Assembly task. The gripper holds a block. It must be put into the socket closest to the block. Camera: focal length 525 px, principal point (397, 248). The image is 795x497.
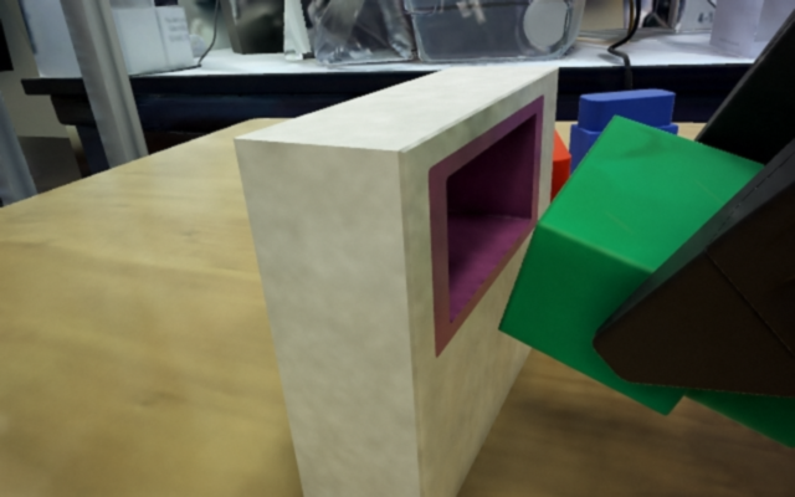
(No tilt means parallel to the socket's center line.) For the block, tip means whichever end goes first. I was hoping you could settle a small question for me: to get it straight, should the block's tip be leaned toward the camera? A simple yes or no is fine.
No
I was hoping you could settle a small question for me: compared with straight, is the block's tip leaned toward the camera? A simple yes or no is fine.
Yes
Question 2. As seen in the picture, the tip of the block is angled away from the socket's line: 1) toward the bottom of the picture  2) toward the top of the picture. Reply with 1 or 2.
2
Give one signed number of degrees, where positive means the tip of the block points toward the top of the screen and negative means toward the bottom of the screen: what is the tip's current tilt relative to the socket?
16
